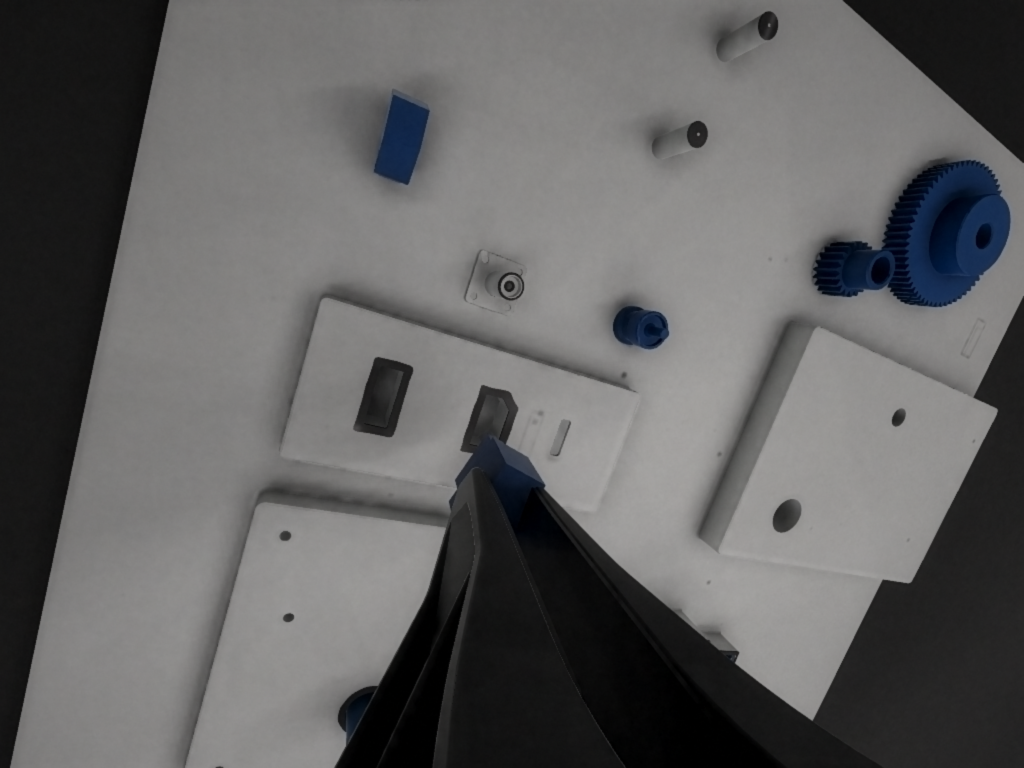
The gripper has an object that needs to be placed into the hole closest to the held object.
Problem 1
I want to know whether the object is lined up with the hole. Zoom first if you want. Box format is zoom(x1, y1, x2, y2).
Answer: zoom(350, 340, 530, 520)
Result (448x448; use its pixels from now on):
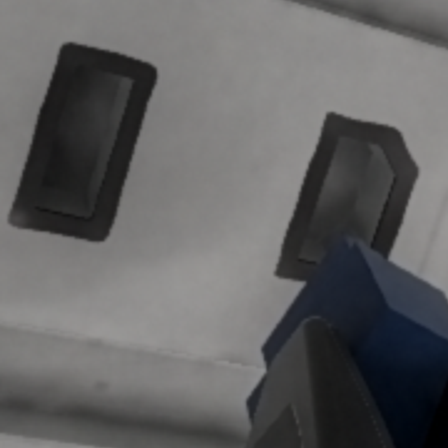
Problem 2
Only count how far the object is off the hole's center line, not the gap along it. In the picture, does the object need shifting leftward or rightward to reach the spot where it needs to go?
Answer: It needs shifting rightward.
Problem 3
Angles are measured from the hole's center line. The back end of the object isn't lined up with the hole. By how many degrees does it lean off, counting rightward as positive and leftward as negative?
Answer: -5°
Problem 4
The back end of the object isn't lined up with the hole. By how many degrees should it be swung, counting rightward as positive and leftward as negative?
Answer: +5°
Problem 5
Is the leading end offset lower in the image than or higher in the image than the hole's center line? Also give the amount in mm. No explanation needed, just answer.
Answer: 3.2 mm lower
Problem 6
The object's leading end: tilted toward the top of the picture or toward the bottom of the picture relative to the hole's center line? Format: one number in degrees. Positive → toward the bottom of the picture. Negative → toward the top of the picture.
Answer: -1
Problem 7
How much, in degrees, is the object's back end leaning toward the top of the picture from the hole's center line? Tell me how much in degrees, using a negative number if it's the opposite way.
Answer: -1
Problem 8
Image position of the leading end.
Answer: (328, 305)
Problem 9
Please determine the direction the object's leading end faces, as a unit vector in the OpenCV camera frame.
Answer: [-0.23, -0.26, 0.94]
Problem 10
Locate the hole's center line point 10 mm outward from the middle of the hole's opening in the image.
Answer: (373, 231)
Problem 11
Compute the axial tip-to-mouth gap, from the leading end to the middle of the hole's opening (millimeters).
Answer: 23.3
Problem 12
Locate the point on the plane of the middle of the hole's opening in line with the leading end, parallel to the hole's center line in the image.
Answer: (283, 236)
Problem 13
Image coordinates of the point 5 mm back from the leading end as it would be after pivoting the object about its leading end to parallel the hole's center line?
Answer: (339, 323)
